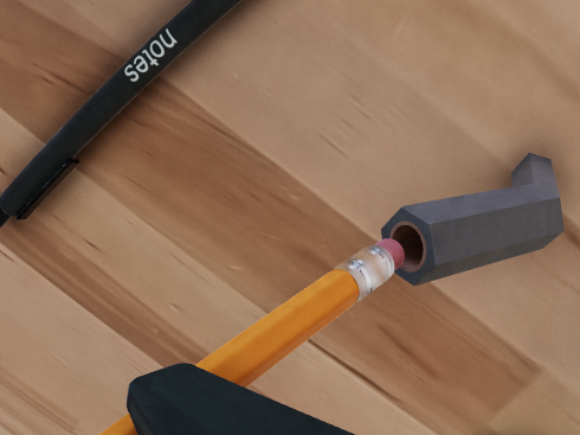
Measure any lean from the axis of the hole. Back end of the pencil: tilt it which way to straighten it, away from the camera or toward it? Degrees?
Away from the camera, 10°
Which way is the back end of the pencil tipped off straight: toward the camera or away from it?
The back end is tipped toward the camera.
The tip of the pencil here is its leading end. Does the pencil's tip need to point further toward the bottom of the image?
Yes
